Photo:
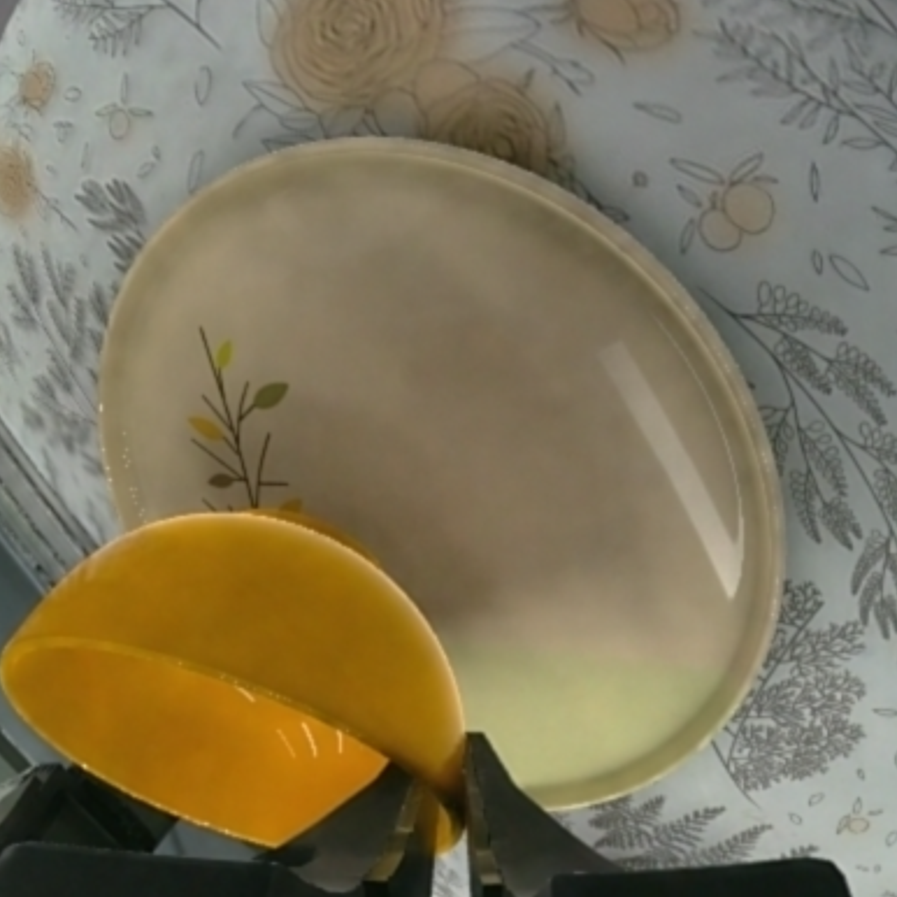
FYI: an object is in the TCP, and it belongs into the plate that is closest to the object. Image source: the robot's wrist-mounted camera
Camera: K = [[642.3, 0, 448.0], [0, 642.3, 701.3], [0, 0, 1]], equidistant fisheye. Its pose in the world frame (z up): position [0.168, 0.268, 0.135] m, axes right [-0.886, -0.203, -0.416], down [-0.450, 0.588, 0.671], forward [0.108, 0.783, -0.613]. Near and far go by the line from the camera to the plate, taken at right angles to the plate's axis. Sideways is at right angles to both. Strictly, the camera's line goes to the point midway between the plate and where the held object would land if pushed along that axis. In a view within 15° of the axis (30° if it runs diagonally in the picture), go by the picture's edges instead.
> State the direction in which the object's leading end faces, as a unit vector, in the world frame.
[0.27, -0.18, -0.95]

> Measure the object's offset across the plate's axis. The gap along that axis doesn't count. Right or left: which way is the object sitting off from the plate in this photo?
left

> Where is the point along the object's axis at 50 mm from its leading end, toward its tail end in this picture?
(230, 749)

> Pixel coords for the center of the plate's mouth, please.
(363, 557)

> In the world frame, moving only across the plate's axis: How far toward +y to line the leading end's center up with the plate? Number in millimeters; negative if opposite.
-5.4

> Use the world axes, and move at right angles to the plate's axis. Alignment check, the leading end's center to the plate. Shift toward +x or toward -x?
-x

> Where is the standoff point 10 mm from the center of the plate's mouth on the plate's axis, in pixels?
(343, 577)

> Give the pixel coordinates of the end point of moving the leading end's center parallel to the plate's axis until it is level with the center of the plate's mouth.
(323, 554)

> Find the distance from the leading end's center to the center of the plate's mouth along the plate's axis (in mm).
13.2 mm

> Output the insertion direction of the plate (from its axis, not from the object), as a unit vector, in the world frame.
[0.00, 0.00, -1.00]

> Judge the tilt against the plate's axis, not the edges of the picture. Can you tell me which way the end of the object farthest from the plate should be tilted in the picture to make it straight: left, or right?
Left

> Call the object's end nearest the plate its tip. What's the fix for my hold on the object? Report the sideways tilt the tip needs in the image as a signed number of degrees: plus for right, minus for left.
19°

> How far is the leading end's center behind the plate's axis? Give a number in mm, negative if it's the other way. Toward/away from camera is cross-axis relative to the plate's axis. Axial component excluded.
10.6

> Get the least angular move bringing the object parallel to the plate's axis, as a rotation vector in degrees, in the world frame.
[10, 16, 0]

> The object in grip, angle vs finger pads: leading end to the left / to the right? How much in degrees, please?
Right, 11°

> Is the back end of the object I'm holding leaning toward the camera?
No.

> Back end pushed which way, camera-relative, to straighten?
Toward the camera.

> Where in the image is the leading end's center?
(296, 580)
